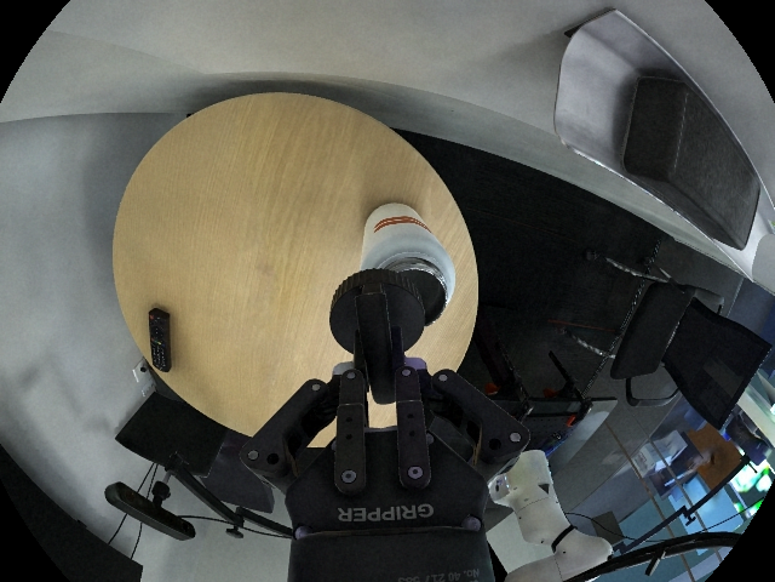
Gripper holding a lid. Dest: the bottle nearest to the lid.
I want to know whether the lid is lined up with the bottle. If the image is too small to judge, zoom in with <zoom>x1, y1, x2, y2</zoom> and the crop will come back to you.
<zoom>260, 220, 500, 460</zoom>
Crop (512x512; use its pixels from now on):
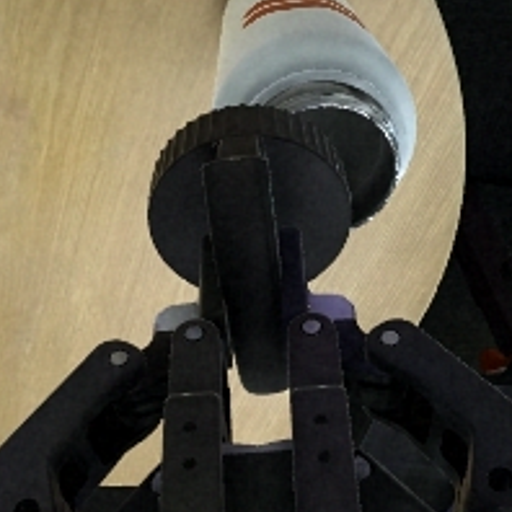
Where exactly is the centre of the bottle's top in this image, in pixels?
(325, 173)
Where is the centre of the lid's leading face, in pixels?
(248, 189)
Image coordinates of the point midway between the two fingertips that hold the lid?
(252, 253)
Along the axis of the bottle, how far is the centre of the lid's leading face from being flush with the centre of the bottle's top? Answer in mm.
15.0 mm
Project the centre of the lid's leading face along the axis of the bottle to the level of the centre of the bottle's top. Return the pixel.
(248, 170)
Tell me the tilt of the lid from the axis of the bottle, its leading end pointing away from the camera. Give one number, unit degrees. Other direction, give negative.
-6
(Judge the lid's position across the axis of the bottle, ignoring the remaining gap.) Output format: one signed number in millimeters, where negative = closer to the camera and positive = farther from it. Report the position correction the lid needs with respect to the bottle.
6.0
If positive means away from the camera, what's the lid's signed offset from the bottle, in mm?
-6.0 mm
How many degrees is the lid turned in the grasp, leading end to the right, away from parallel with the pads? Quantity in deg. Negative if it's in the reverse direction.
0
